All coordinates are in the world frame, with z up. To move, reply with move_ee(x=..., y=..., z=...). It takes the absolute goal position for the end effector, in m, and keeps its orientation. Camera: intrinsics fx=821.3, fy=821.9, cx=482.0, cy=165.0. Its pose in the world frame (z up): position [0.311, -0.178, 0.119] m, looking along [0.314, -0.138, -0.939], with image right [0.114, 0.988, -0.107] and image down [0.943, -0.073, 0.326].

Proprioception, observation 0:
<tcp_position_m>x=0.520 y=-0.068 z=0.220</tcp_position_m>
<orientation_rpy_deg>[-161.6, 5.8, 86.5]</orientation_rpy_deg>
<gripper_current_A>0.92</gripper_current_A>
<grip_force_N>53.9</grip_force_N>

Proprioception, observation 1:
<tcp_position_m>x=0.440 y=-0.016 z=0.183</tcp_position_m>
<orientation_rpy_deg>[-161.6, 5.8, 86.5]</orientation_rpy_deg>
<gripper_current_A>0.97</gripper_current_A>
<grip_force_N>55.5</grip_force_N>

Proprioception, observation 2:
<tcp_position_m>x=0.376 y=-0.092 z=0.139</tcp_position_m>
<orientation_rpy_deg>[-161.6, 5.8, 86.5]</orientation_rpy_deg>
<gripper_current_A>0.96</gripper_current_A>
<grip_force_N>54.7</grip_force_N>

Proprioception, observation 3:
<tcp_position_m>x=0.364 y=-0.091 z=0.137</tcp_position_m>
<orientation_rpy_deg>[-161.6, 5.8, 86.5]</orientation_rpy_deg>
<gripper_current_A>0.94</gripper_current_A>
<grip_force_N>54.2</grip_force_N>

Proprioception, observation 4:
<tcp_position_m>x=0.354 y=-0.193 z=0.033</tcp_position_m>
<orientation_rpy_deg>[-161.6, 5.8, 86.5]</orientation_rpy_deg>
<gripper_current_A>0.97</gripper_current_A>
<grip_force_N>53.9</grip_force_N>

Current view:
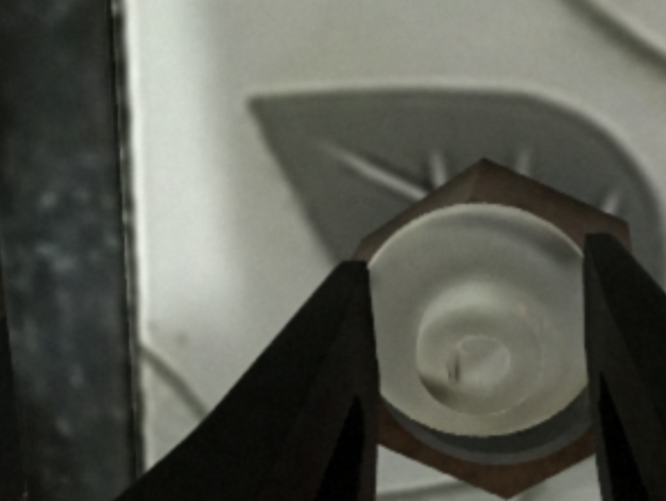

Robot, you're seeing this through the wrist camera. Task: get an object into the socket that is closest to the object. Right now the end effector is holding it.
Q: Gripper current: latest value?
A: 0.97 A
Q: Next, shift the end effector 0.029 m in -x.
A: move_ee(x=0.325, y=-0.193, z=0.033)
